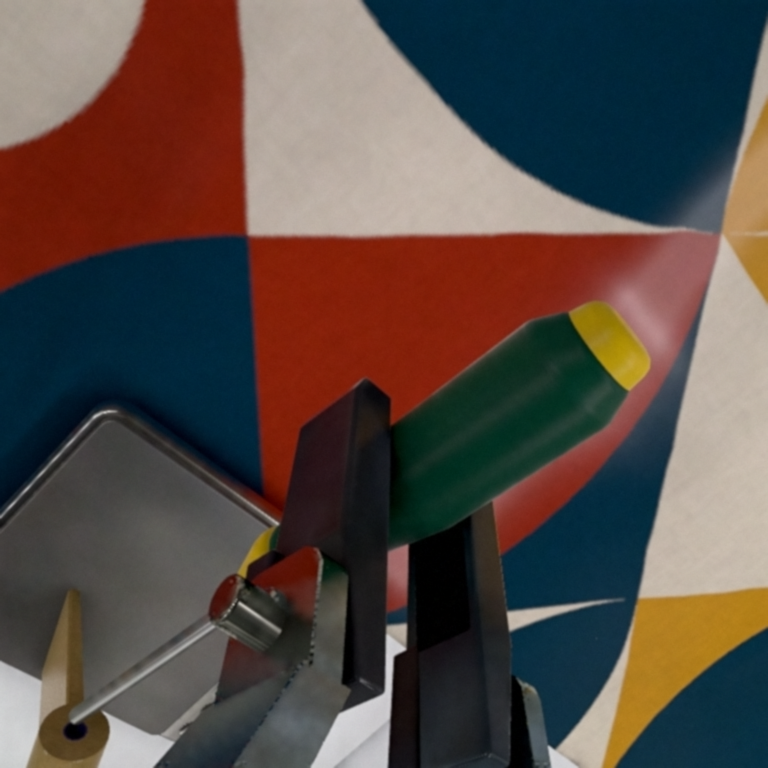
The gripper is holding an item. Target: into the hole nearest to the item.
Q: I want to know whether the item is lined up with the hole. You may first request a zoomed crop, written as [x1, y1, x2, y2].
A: [10, 598, 180, 768]
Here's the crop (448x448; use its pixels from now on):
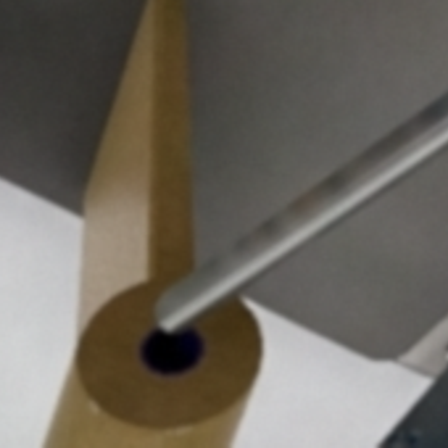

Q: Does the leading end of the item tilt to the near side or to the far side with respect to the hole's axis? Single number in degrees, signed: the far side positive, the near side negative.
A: 16

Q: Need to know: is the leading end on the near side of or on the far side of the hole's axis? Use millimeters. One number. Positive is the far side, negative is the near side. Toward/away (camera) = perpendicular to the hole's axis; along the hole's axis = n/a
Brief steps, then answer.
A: Leading end at (171, 313), hole at (172, 349)
Gap along the axis ≈ 6.1 mm
Pushed straight in, it lands at (156, 356)
Its miss has a component of 9.8 px to the near side
Scale that way ≈ 8.94 px/mm
Offset = 9.8 / 8.94 = 1.1 mm
Final answer: -1.1

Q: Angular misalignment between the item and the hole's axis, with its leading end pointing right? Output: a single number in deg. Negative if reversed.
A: -21

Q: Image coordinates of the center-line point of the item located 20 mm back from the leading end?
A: (279, 238)

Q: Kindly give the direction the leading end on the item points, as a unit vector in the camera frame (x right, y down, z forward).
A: [-0.72, 0.57, 0.40]
